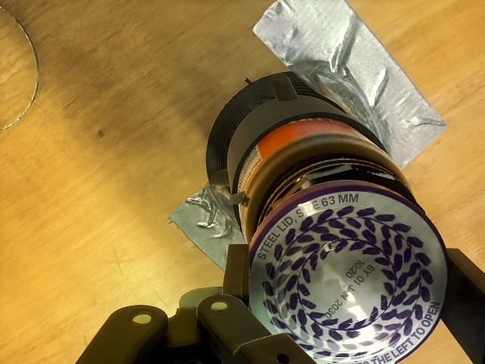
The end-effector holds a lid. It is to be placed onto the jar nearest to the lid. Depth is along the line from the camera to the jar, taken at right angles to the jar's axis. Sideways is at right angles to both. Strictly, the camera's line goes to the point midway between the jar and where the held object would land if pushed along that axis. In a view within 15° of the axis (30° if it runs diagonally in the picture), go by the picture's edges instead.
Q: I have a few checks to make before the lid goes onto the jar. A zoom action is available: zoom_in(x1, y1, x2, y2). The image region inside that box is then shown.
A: zoom_in(185, 64, 485, 364)
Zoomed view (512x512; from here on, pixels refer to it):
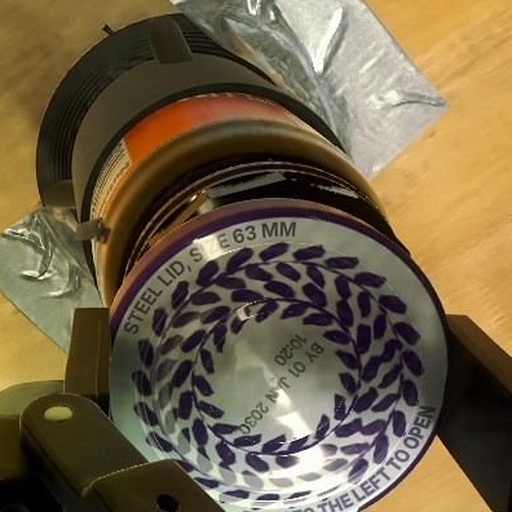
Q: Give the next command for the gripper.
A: Tilt the lid's back end 4° away from the viewer, pivoting on its leading end. Shift the lid 5 mm to the right and 3 mm toward the viewer. Then slide it straight on.
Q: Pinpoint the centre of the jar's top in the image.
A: [275, 321]
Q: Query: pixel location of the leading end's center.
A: [266, 359]
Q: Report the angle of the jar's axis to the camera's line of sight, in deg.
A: 29
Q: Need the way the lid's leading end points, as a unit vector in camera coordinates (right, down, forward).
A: [-0.01, -0.23, 0.97]
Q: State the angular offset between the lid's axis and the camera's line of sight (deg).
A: 27
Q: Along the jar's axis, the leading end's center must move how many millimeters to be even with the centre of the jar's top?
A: 6 mm
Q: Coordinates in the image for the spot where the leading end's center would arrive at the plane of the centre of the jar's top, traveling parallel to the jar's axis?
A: [259, 344]
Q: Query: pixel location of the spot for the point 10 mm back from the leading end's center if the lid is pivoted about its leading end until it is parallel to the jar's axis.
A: [279, 384]
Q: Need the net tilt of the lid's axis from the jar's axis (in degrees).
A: 4
